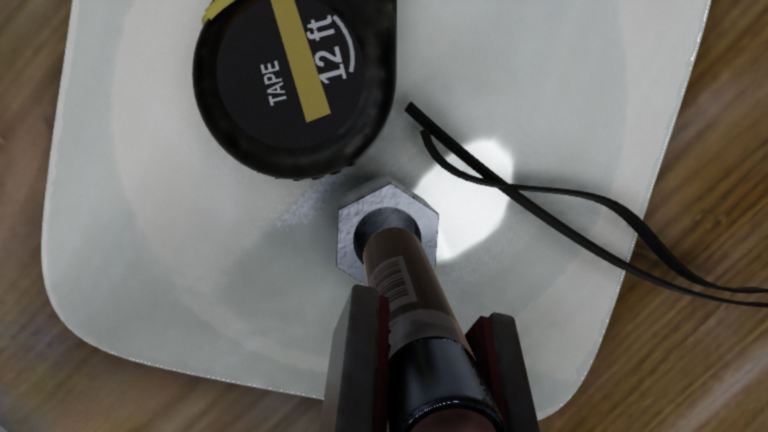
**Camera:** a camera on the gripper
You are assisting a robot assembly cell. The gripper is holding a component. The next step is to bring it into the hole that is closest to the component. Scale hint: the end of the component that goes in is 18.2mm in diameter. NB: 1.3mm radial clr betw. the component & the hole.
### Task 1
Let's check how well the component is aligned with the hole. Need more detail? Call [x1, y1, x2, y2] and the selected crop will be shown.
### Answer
[250, 100, 490, 340]
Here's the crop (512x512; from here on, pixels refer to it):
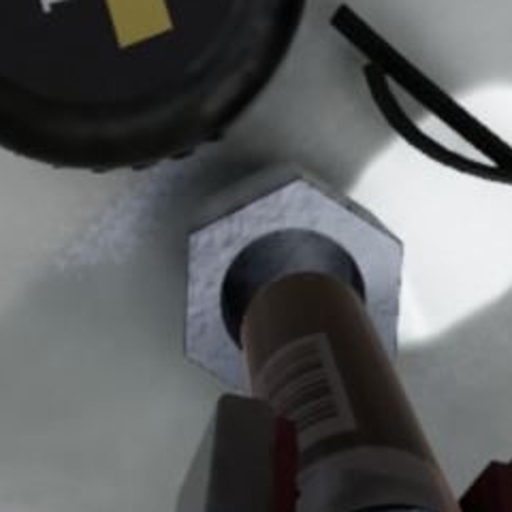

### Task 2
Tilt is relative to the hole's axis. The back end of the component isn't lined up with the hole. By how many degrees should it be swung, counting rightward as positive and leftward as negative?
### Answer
-3°

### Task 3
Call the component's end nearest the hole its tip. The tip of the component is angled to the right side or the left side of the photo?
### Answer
It is angled to the left side.

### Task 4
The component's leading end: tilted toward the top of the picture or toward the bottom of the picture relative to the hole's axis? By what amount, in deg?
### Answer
up, 10°

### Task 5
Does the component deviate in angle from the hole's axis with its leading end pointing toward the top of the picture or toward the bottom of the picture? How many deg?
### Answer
up, 10°

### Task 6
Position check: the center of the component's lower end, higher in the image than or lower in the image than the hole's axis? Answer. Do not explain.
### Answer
lower
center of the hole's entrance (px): [293, 300]
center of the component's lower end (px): [304, 327]
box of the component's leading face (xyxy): [241, 268, 367, 384]
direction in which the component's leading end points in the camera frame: [-0.10, -0.33, 0.94]

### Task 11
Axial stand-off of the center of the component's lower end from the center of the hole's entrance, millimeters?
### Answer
Can't tell exactly when looking along the axis: roughly 0 to 4 mm. A side view would help.
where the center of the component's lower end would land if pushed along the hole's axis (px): [303, 324]
